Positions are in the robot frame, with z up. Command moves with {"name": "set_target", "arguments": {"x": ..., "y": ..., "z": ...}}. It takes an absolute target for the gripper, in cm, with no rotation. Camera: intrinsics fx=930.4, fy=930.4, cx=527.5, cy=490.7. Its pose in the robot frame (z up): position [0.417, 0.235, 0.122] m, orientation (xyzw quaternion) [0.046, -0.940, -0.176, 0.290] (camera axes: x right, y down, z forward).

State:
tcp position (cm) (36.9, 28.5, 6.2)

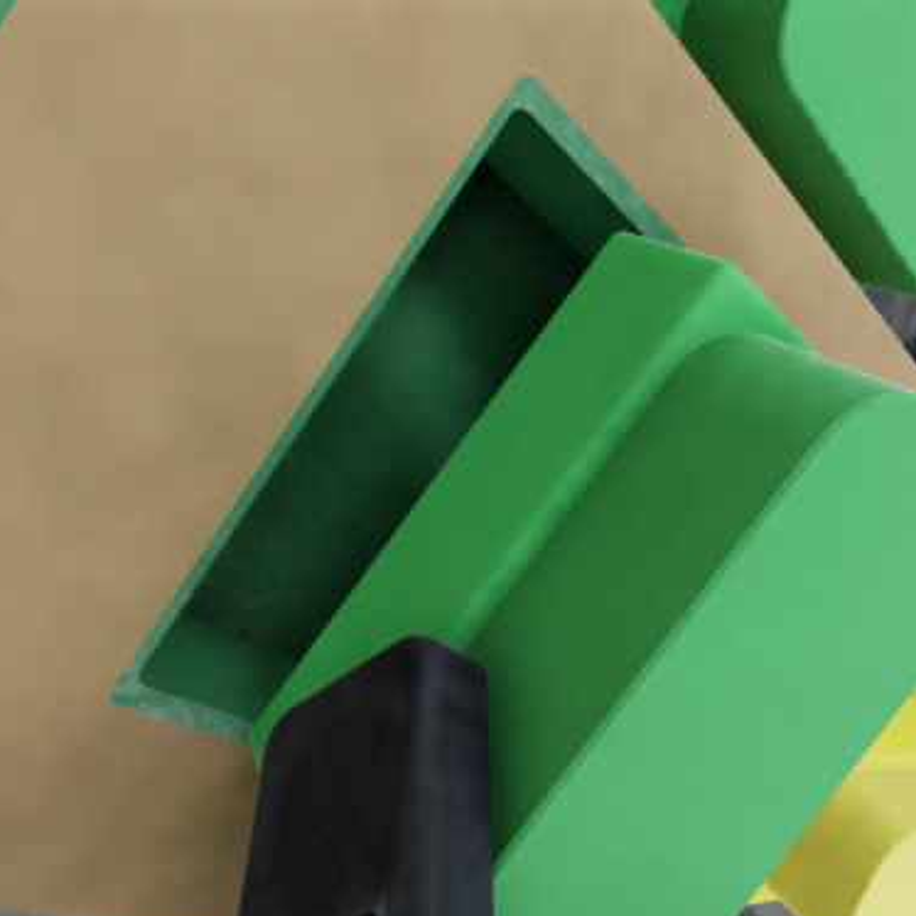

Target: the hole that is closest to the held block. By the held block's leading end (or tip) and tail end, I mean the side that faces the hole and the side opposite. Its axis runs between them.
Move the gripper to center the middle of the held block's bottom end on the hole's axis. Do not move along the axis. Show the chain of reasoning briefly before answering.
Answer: Now at (36.9, 28.5, 6.2)
Move by (1.0, -0.8, 0.0)
x: 36.9 + 1.0 = 37.9
y: 28.5 - 0.8 = 27.7
z: 6.2 + 0.0 = 6.2
=> {"name": "set_target", "arguments": {"x": 37.9, "y": 27.7, "z": 6.2}}

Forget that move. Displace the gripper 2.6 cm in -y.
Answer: {"name": "set_target", "arguments": {"x": 36.9, "y": 25.9, "z": 6.2}}
